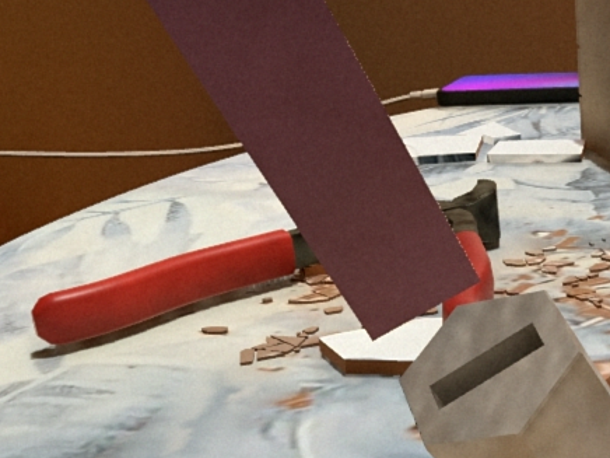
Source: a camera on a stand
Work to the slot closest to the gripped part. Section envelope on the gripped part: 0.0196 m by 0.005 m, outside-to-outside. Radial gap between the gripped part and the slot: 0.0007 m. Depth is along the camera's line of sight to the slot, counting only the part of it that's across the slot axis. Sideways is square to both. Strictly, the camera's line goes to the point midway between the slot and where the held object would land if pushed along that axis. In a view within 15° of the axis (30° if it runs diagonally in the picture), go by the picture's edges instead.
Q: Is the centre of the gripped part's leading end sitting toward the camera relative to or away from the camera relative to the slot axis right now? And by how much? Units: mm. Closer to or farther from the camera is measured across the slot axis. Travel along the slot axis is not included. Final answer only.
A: Toward, 1.0 mm
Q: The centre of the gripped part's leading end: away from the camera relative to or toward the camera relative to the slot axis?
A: Toward
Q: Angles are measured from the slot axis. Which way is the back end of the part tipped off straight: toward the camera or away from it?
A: The back end is tipped away from the camera.
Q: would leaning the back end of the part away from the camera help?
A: no
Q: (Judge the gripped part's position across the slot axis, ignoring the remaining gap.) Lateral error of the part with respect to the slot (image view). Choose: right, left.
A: Left
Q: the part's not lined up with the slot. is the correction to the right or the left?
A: to the right
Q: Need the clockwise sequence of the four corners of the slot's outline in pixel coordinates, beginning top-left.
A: x=429, y=386, x=532, y=322, x=544, y=345, x=439, y=410
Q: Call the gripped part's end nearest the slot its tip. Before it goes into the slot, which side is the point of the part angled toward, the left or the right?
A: It's angled toward the left.
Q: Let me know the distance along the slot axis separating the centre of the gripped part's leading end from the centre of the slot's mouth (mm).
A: 20.3 mm
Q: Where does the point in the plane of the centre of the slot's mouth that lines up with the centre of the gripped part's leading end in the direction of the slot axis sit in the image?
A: x=478, y=376
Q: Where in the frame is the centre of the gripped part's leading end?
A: x=422, y=302
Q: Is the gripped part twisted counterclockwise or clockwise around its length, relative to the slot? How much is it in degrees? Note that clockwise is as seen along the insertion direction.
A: Counterclockwise, 1.1 degrees
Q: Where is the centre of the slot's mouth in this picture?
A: x=486, y=365
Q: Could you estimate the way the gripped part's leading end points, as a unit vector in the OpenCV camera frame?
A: [0.38, 0.68, 0.62]
